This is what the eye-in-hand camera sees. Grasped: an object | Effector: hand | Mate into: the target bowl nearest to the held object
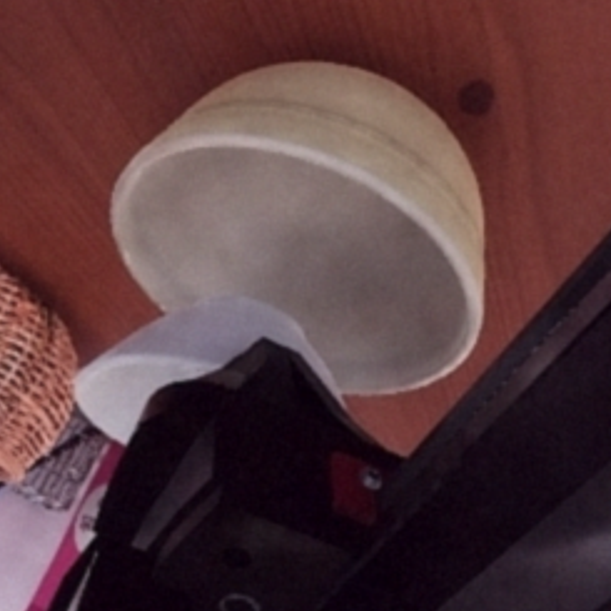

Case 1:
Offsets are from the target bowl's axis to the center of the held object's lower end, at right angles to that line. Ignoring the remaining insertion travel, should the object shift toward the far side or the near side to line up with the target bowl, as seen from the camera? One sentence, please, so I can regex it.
It should shift toward the near side.

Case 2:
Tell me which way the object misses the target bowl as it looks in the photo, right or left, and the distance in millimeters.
Left, 3.9 millimeters

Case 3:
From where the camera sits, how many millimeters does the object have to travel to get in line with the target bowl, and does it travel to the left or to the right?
3.9 mm, to the right

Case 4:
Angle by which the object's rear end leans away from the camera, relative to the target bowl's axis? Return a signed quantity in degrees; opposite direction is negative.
-3

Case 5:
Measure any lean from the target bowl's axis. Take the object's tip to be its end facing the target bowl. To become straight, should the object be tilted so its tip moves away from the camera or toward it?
It should be tilted so its tip moves toward the camera.

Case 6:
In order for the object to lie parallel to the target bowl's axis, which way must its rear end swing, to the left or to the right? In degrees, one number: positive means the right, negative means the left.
-8

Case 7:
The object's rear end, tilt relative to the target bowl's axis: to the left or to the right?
Right

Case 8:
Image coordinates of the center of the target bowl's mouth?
(278, 292)

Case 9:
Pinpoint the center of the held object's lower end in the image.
(245, 332)

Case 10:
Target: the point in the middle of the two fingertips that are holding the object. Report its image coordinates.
(267, 356)

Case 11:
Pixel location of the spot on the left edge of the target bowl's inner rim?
(118, 218)

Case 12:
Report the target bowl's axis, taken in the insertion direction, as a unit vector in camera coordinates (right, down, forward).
[0.41, -0.81, 0.42]

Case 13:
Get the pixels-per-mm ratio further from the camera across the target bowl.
1.8

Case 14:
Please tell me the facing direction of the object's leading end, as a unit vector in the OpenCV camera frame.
[0.28, -0.84, 0.47]

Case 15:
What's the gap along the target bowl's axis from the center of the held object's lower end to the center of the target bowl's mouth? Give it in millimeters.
9.1 mm

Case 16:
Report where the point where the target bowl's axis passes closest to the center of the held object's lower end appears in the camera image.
(267, 315)

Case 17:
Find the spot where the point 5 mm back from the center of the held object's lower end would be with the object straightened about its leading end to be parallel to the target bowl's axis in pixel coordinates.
(239, 345)

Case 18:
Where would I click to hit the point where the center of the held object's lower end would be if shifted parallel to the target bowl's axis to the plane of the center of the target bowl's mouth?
(255, 310)

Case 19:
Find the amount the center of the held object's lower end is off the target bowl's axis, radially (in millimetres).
16.2 mm
